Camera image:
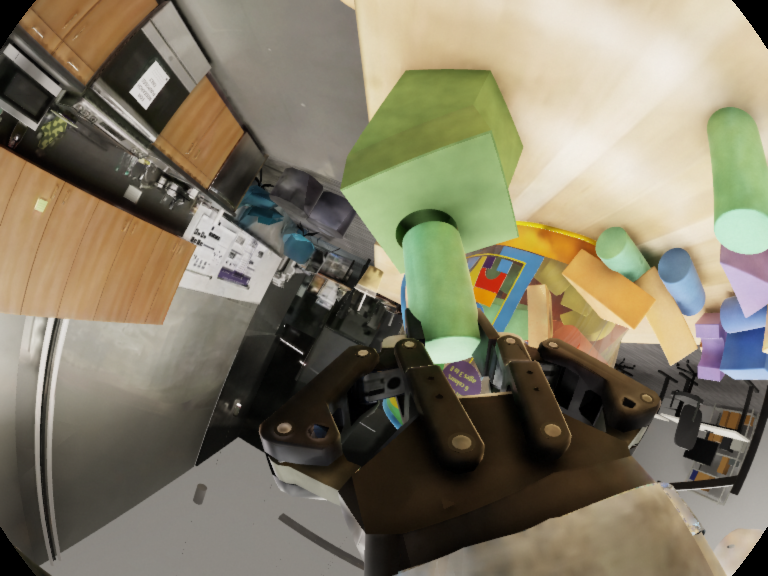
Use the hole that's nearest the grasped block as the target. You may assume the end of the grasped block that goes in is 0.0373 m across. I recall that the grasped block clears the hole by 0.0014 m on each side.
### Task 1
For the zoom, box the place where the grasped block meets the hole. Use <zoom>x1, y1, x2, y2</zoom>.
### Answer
<zoom>300, 140, 540, 380</zoom>
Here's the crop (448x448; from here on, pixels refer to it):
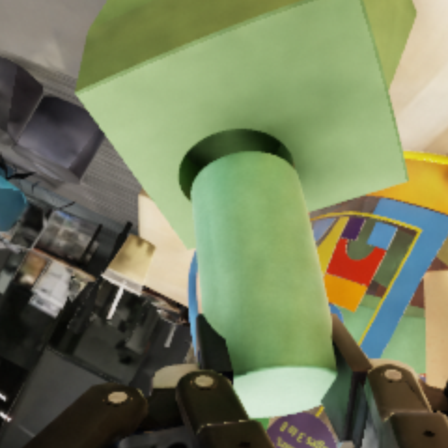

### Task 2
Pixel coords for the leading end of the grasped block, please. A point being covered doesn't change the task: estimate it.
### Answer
(245, 189)

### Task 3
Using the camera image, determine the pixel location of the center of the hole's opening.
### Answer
(236, 175)

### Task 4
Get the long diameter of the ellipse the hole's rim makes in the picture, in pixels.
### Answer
117 px

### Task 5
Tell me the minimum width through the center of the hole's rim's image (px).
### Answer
87 px

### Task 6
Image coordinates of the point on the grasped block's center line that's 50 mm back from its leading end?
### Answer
(264, 319)

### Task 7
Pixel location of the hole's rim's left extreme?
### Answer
(178, 183)

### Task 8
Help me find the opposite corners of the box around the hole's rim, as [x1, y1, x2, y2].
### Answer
[178, 129, 295, 216]

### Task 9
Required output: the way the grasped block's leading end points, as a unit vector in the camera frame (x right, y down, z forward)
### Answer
[-0.02, -0.83, 0.55]

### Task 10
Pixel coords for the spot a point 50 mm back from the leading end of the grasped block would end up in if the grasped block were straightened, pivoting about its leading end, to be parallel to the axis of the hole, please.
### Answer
(261, 312)

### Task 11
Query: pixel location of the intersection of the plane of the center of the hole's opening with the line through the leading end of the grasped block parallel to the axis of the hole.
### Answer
(243, 179)

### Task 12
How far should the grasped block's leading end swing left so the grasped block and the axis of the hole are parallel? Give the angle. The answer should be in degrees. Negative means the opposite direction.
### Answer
-1

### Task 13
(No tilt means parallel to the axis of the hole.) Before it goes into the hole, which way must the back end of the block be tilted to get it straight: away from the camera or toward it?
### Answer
The back end must be tilted 5° toward the camera.

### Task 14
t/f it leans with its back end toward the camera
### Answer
false

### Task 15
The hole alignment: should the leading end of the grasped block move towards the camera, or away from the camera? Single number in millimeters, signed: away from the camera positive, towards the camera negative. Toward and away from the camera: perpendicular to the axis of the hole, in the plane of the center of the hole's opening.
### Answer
-2.1

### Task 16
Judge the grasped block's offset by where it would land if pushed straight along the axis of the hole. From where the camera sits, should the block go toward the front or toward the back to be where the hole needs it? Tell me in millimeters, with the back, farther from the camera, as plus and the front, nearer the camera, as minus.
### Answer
-2.1 mm

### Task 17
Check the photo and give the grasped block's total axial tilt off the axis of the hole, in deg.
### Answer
5°
